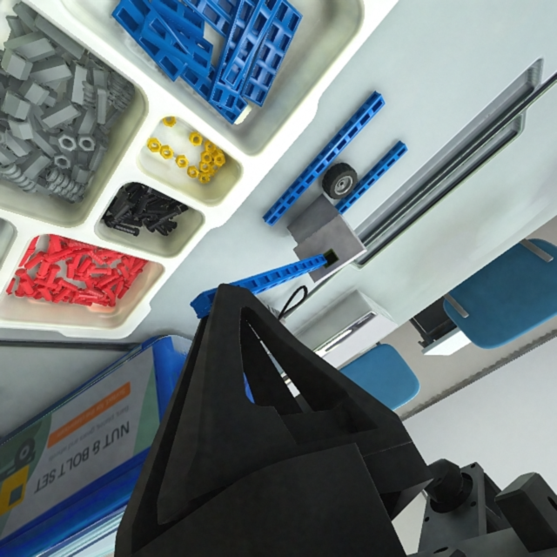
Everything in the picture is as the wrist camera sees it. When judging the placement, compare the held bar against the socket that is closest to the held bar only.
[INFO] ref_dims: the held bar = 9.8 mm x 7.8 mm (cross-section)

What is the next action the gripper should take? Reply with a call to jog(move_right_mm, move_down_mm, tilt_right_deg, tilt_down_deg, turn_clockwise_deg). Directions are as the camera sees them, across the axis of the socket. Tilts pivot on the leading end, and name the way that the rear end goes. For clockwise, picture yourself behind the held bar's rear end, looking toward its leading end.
jog(5.8, -1.9, 7, -7, -1)
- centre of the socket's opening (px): (328, 258)
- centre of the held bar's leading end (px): (320, 261)
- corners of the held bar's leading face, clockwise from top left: (312, 260), (322, 253), (327, 261), (318, 268)
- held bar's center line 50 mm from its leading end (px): (290, 271)
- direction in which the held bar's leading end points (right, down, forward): [0.50, -0.19, 0.84]

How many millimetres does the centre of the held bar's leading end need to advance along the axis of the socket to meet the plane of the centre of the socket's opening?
Hard to tell when looking along the axis: probably 0 to 10 mm. A side view would settle it.
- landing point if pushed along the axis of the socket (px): (321, 260)
